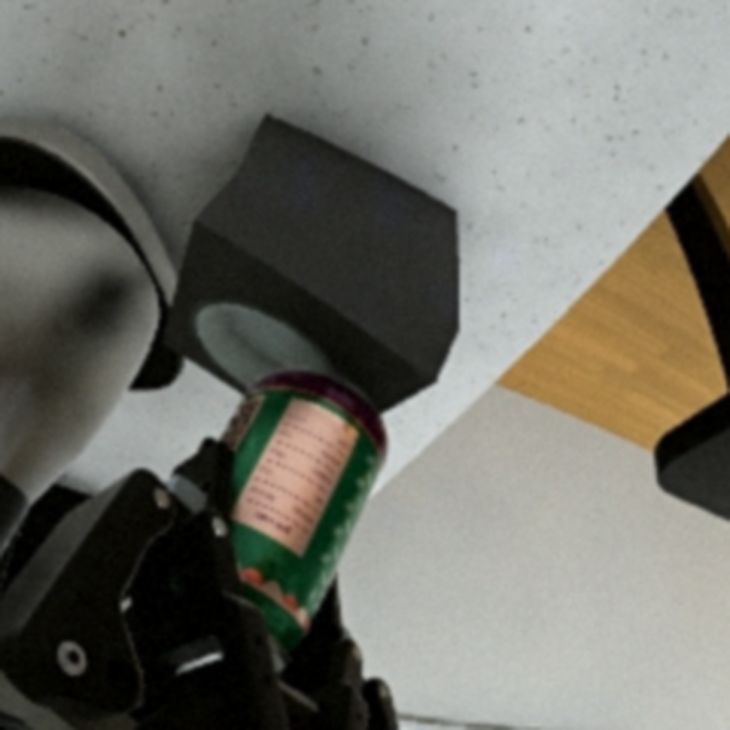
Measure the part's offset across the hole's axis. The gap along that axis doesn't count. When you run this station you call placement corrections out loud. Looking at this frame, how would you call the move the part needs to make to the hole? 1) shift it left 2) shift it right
1
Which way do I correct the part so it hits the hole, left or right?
left
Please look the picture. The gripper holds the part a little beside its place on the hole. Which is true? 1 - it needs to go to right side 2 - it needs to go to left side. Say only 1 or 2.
2
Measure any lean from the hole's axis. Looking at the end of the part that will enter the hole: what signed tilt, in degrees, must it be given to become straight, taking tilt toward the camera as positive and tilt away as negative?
14°
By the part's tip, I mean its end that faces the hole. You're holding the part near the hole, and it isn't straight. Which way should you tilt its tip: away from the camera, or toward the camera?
toward
